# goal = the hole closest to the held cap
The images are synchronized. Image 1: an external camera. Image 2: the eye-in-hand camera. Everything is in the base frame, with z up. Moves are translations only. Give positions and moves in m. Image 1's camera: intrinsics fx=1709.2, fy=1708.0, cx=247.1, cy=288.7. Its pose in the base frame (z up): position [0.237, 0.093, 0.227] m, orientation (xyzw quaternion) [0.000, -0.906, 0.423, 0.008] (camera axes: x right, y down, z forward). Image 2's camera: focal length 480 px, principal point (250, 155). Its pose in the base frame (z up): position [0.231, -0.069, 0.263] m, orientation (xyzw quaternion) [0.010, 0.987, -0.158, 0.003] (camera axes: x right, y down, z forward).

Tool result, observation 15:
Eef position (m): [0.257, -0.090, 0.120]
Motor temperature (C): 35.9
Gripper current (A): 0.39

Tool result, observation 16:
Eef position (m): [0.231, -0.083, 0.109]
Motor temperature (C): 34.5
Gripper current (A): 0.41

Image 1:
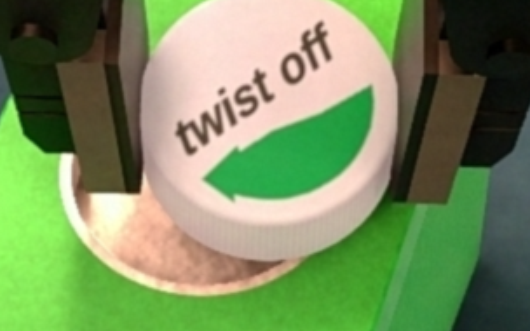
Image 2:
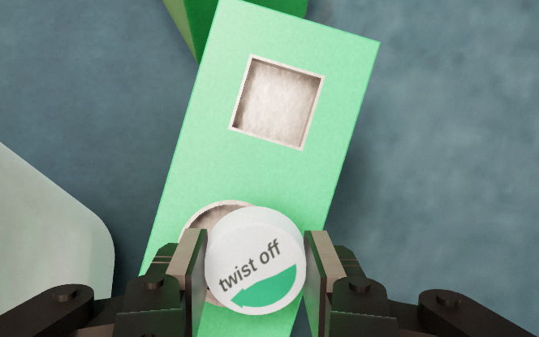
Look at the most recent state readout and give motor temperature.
34.5 C

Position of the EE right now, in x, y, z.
[0.231, -0.083, 0.109]

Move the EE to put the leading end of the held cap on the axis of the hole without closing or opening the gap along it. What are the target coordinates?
[0.239, -0.081, 0.108]

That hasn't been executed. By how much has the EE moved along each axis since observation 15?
[-0.026, 0.007, -0.011]
